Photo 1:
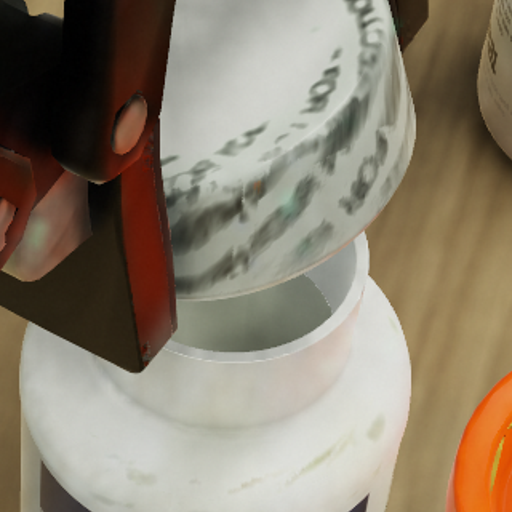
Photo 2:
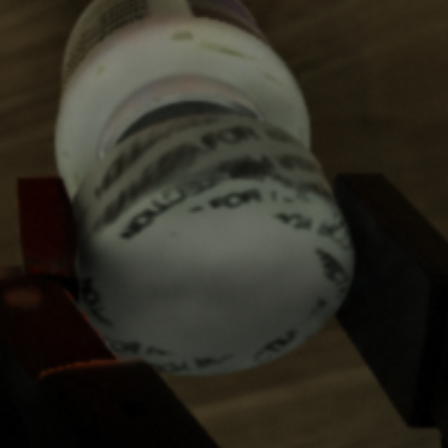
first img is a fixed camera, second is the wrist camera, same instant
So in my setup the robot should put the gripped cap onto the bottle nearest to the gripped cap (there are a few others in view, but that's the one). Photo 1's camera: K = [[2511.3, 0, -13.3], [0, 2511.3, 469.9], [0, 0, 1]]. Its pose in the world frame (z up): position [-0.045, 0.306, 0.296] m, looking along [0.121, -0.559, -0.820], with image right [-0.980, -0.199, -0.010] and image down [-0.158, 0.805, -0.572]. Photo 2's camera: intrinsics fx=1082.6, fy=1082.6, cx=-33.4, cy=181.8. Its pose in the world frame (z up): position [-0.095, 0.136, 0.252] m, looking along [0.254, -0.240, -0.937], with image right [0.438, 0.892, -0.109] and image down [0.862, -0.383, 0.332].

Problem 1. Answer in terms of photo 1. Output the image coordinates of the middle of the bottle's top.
(227, 249)

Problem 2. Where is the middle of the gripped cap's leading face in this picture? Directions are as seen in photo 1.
(238, 175)

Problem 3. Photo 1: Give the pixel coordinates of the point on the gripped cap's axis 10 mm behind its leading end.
(212, 106)

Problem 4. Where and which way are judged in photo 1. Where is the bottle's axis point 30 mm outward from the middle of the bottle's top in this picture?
(248, 58)

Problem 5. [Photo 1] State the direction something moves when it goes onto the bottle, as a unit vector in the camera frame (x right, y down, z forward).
[0.01, 0.57, 0.82]

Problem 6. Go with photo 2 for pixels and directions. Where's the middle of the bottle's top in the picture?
(190, 185)

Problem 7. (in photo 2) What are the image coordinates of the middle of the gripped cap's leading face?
(196, 210)

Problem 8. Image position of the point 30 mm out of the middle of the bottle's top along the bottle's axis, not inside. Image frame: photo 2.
(208, 257)

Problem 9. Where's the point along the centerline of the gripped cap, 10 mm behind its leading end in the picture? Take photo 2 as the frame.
(207, 254)

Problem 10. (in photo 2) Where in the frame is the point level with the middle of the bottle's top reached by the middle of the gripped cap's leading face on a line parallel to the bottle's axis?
(189, 183)

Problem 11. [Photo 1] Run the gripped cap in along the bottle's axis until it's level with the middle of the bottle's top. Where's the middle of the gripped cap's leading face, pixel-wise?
(230, 249)

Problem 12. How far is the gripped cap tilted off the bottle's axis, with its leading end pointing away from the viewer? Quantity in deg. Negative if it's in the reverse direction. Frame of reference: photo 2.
-21

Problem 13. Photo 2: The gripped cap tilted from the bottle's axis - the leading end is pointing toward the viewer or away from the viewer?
toward

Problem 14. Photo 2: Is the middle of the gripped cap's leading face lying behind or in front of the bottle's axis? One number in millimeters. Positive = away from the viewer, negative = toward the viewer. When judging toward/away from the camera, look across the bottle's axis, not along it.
0

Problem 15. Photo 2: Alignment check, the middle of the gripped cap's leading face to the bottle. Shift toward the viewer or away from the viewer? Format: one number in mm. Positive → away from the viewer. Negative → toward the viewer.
0

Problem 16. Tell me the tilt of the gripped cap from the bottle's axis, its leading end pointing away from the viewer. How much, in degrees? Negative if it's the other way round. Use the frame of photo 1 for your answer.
-5

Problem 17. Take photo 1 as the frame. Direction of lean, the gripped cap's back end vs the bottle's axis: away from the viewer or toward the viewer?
away
